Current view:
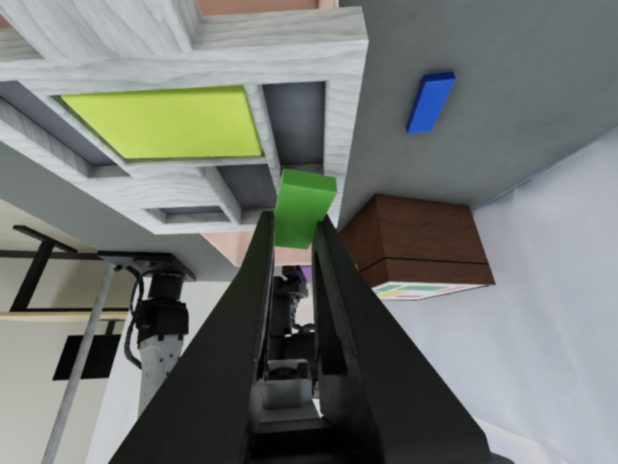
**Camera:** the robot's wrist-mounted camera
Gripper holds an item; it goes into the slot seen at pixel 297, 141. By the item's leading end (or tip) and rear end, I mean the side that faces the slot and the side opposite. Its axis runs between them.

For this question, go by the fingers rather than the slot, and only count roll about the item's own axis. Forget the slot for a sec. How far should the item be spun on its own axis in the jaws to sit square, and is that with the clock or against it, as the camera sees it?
7 degrees against the clock

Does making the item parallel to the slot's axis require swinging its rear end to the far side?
yes

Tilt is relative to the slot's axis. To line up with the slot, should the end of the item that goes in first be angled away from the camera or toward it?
toward

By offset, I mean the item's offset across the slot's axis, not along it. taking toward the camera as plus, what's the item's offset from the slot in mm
-17.5 mm

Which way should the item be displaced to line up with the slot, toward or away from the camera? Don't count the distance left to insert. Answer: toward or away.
toward

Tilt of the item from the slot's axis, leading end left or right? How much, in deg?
0 degrees

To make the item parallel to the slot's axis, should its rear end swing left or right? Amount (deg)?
0 degrees

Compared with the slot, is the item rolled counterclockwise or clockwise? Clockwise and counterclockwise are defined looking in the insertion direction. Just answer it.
clockwise

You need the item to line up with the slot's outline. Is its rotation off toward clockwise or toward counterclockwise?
It's off toward clockwise.

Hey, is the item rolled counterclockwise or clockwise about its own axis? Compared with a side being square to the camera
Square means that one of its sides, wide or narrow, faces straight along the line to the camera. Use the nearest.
clockwise

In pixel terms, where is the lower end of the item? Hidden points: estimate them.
(297, 209)

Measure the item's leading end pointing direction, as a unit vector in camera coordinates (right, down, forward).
[-0.02, -0.85, 0.53]

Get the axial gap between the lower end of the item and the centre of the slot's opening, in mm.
20.2 mm

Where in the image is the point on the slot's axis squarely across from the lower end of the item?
(298, 184)

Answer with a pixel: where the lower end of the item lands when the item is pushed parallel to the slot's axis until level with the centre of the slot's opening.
(297, 170)

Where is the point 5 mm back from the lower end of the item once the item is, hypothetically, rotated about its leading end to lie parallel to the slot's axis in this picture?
(298, 219)
